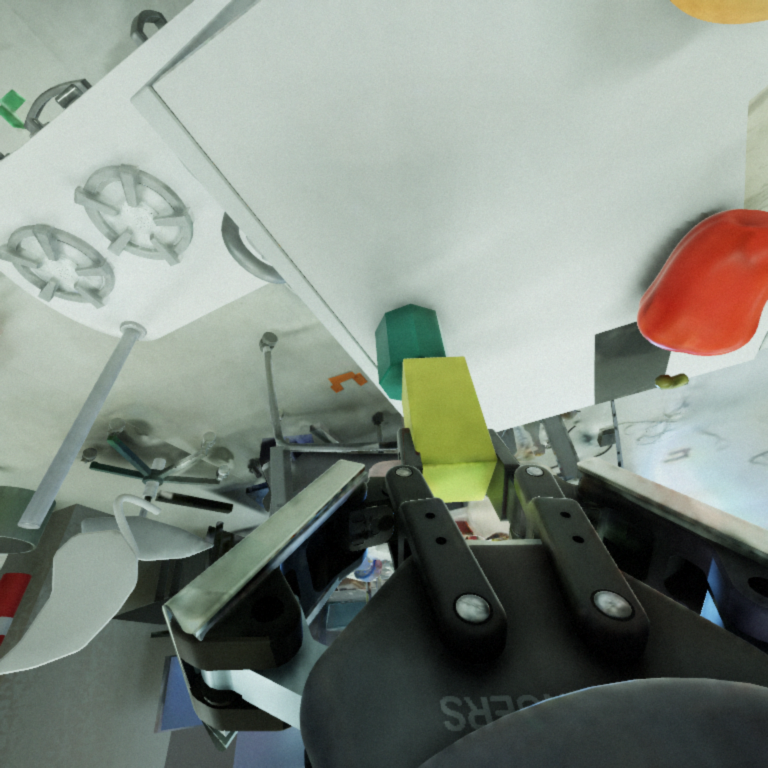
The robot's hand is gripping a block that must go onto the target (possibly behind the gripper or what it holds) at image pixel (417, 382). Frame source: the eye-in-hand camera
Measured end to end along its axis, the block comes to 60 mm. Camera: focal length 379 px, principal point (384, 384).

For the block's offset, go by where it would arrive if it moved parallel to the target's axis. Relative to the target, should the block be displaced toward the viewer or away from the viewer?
Away from the viewer
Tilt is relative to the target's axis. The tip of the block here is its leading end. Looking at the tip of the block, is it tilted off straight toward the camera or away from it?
Away
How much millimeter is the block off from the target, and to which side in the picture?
7 mm to the right
